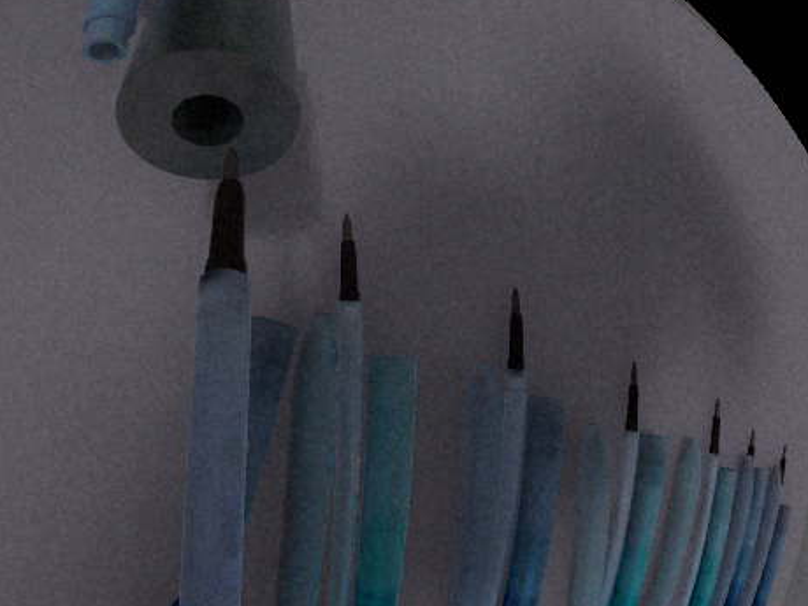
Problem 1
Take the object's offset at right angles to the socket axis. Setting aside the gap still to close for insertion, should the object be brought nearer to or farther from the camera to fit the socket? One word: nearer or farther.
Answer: nearer
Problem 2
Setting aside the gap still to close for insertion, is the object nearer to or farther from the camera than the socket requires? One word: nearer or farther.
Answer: farther
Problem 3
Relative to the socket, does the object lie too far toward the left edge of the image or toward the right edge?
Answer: It lies too far toward the right edge.
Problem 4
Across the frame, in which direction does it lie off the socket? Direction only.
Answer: right
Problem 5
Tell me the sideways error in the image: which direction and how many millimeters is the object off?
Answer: Right, 3.4 mm
